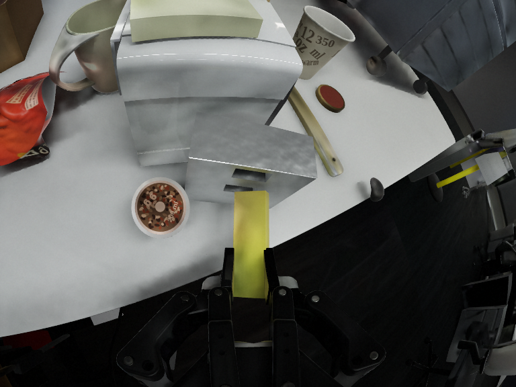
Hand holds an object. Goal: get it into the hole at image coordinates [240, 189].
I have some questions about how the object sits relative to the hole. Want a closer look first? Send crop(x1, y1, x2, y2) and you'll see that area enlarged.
crop(180, 130, 360, 310)
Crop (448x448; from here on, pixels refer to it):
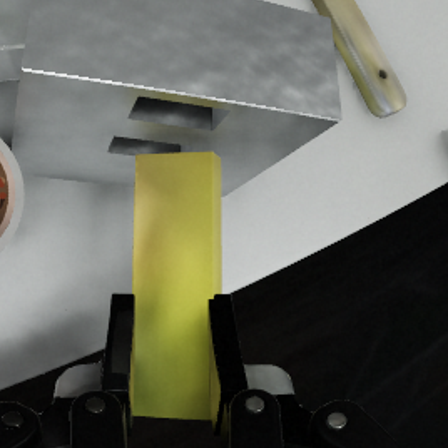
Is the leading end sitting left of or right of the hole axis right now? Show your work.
Leading end at (179, 154), hole at (149, 149)
Gap along the axis ≈ 4.6 mm
Pushed straight in, it lands at (179, 141)
Its miss has a component of 29.8 px right
Scale that way ≈ 3.06 px/mm
Offset = 29.8 / 3.06 = 9.7 mm
=> Right
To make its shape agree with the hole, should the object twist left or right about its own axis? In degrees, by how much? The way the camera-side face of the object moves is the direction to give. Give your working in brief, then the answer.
Across its leading end, its midline runs from (141, 156) to (218, 153)
Matched to the hole, that would run from (140, 151) to (215, 158)
So it's rolled about 31° left
=> 31° right
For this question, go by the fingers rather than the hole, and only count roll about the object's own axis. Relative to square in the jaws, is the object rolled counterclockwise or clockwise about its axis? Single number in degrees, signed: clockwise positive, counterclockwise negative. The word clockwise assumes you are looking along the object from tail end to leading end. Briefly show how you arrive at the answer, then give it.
Across its leading end, its midline runs from (141, 156) to (218, 153)
Square in the fingers, that would run from (139, 153) to (218, 155)
So it's rolled about 15° counterclockwise
=> -15
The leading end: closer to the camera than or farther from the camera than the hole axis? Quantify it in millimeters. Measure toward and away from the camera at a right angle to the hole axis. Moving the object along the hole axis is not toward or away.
8.5 mm closer
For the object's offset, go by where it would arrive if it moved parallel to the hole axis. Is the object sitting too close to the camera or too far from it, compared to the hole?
Too close
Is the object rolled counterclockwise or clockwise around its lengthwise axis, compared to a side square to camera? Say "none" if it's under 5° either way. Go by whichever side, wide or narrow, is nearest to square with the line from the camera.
Counterclockwise
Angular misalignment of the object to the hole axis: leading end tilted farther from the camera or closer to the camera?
Closer
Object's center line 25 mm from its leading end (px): (178, 233)
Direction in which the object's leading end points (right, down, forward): [0.00, -0.97, 0.24]
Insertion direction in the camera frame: [0.01, -0.94, 0.33]
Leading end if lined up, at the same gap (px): (148, 162)
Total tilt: 5°
